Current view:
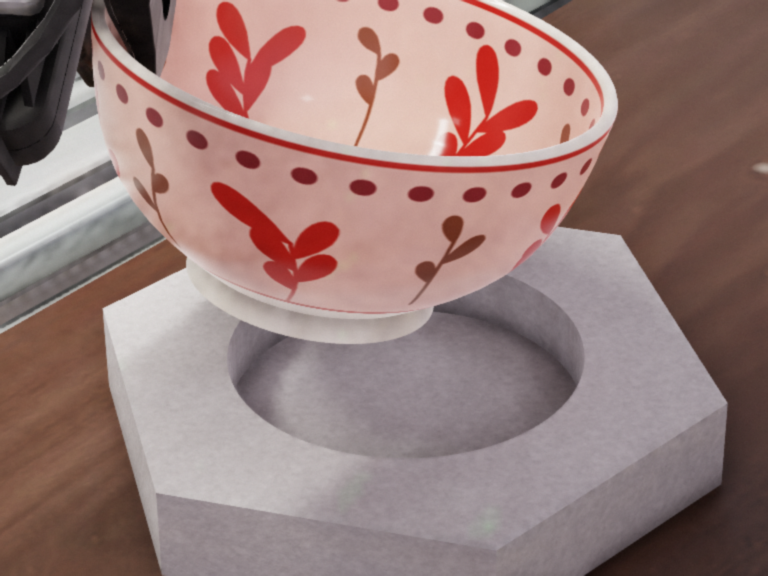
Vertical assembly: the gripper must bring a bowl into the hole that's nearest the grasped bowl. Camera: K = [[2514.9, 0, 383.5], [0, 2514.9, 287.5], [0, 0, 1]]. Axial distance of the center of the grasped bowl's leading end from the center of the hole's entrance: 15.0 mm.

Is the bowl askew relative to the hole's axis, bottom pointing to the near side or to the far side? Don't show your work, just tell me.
Near side

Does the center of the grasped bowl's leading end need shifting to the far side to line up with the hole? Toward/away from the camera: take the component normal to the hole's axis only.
No

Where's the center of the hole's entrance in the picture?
(405, 352)

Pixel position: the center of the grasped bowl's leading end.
(310, 281)

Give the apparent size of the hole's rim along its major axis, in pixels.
357

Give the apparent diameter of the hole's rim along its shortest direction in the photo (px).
199

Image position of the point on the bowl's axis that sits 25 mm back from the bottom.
(331, 180)

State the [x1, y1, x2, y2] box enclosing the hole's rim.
[227, 258, 584, 458]

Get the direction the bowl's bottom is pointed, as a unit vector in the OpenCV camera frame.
[-0.19, 0.88, 0.44]

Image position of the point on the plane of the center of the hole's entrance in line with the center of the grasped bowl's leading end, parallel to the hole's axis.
(312, 338)

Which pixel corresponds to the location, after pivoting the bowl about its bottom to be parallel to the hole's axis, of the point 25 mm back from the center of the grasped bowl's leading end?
(307, 183)
